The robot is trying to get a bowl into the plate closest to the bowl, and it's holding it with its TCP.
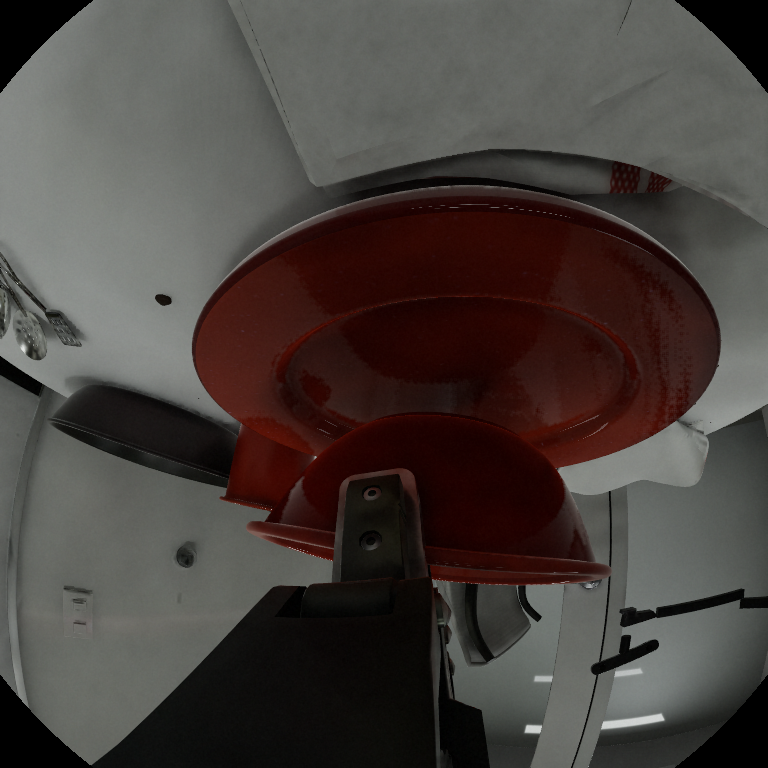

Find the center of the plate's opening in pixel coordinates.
(466, 425)

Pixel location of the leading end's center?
(443, 458)

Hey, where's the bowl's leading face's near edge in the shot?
(442, 411)

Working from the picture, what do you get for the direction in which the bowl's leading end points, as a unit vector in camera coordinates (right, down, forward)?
[0.20, -0.81, 0.56]

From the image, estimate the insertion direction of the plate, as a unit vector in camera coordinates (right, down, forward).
[0.10, -0.90, 0.42]

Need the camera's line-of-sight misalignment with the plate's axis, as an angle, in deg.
71

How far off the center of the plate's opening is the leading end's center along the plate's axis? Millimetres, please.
14.5 mm

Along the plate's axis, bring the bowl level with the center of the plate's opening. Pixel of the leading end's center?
(444, 432)

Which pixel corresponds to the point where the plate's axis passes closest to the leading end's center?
(466, 453)

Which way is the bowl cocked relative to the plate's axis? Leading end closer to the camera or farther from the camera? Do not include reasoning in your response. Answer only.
farther

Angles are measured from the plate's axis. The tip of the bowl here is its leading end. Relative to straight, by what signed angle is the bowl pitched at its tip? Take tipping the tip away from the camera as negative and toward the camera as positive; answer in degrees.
-10°

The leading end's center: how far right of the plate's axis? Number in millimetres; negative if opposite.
-11.4

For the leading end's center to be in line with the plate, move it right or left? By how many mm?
11.4 mm right

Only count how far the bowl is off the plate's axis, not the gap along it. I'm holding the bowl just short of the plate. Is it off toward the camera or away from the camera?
It's off away from the camera.

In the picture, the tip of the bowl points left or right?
right

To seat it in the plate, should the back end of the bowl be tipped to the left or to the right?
right
